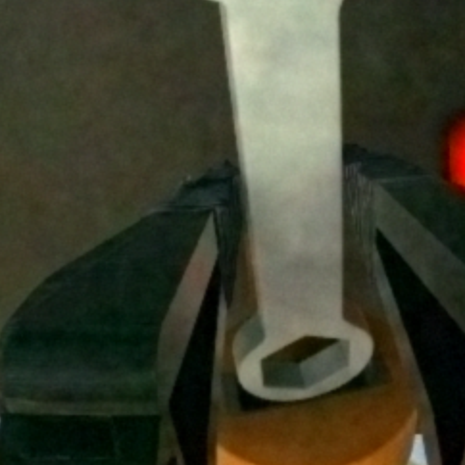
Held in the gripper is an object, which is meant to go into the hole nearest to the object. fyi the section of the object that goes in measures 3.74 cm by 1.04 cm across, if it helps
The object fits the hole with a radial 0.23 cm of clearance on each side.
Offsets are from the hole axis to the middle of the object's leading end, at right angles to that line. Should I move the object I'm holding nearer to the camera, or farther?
I should move it farther.
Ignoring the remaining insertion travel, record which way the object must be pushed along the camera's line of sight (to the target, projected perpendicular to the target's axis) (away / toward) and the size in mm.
Away, 4.4 mm
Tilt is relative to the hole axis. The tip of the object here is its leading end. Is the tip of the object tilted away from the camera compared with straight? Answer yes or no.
yes
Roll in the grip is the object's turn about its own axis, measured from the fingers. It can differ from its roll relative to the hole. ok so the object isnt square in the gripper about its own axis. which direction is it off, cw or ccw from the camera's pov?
ccw
